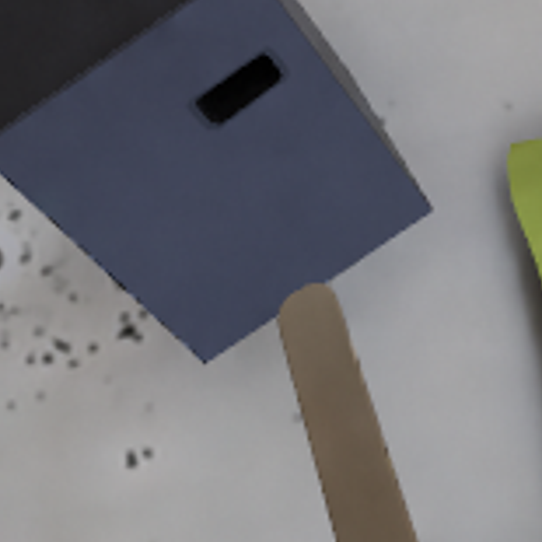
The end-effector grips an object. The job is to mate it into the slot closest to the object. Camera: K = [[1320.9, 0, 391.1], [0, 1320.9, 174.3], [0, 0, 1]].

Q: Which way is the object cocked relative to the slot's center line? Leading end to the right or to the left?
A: right
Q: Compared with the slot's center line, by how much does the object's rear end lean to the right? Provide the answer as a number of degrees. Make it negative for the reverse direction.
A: -5
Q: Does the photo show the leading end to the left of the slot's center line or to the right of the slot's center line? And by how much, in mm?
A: left, 2.8 mm
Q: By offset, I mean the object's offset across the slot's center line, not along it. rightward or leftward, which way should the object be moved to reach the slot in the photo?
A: rightward
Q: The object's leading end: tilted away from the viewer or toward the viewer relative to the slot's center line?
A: away
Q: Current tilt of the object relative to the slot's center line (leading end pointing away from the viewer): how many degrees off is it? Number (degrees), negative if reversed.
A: 2
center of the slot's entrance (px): (239, 90)
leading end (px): (302, 293)
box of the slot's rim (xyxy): [197, 53, 280, 123]
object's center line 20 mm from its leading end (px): (351, 462)
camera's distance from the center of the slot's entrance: 14.3 cm
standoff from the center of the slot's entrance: 32.7 mm
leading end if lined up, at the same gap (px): (332, 283)
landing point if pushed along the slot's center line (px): (214, 98)
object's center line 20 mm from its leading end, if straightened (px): (376, 458)
